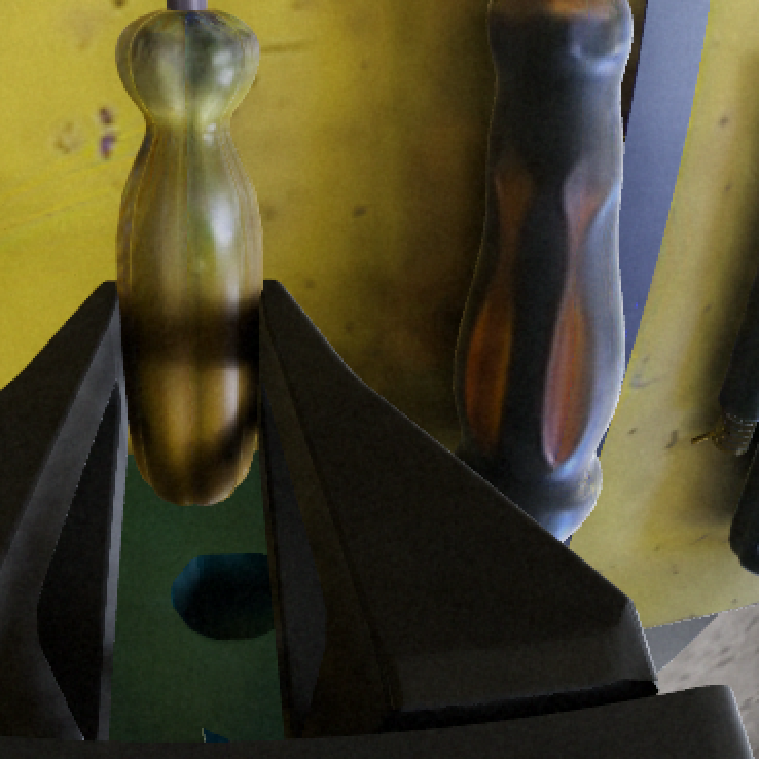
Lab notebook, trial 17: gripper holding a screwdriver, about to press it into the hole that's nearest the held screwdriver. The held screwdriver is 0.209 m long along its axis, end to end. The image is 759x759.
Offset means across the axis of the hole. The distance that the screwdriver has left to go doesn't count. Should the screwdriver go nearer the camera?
No

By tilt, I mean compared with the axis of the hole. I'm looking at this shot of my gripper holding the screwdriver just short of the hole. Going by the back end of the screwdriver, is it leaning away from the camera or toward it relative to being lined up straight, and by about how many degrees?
Away from the camera, 4°

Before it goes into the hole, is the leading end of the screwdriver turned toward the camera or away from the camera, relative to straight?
toward

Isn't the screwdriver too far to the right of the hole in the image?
No

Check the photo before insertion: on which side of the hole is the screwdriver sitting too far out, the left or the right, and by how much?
The left, 5.5 mm

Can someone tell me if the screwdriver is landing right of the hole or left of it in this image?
It's landing left of it.
